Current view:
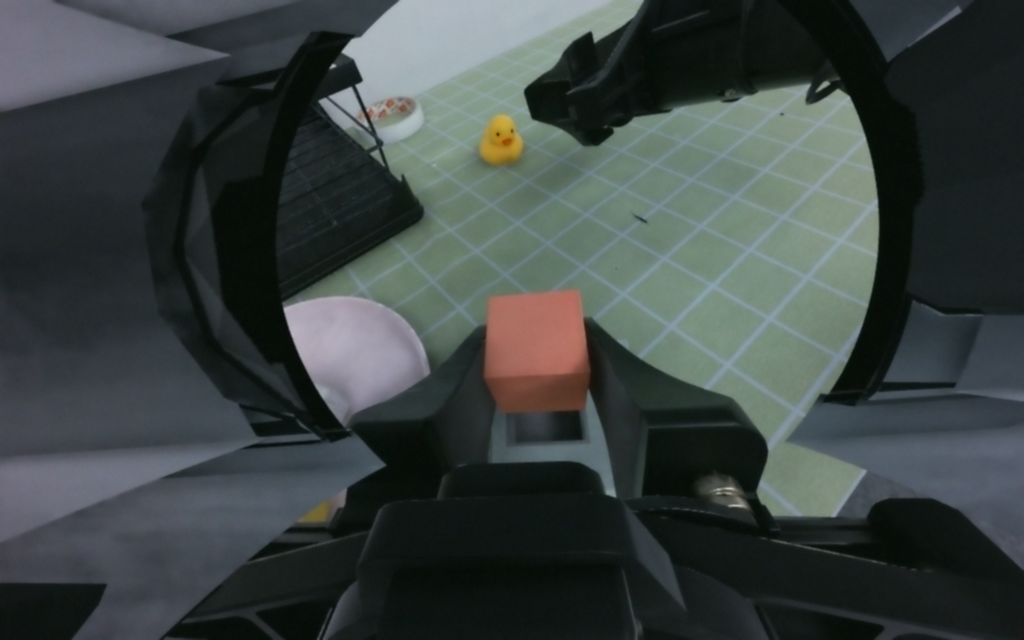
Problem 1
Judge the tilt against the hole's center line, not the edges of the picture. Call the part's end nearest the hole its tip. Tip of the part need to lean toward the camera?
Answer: No
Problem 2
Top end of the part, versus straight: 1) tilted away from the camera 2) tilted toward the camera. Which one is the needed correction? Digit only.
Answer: 2
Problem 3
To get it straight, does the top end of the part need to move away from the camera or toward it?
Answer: Toward
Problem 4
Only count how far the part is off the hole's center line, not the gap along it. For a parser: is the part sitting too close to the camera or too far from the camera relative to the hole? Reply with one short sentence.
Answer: It is too far from the camera.
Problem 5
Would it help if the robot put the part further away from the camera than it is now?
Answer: No
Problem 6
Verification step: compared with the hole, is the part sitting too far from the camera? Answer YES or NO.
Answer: YES
